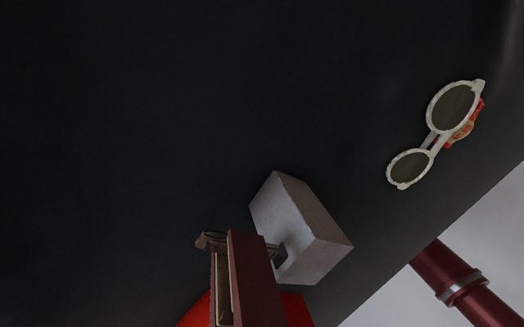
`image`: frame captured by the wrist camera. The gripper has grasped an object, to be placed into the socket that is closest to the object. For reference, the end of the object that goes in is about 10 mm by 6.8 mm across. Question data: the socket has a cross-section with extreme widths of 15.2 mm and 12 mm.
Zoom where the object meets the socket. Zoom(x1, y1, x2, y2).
zoom(230, 220, 330, 320)
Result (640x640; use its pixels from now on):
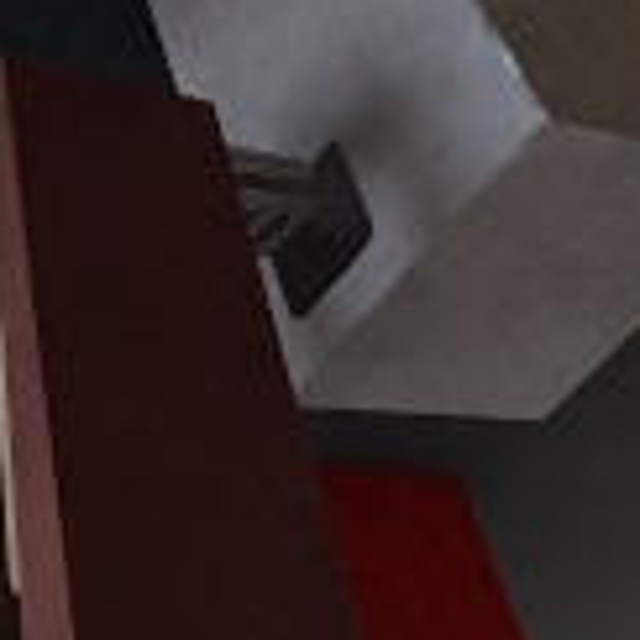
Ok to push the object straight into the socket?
Not yet. Roll the object 6° counterclockwise, as seen from its tail end. Then push it straight in.
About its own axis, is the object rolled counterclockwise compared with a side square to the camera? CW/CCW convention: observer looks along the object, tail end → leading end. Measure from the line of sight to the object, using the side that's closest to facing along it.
Yes
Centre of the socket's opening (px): (315, 230)
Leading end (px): (289, 209)
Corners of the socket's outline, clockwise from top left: (335, 135), (378, 234), (294, 328), (258, 226)
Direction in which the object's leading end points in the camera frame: [0.80, 0.33, 0.50]
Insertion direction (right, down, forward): [0.80, 0.33, 0.50]
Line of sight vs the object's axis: 51°
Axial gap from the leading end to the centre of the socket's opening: 2.5 mm
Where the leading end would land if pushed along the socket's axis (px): (307, 212)
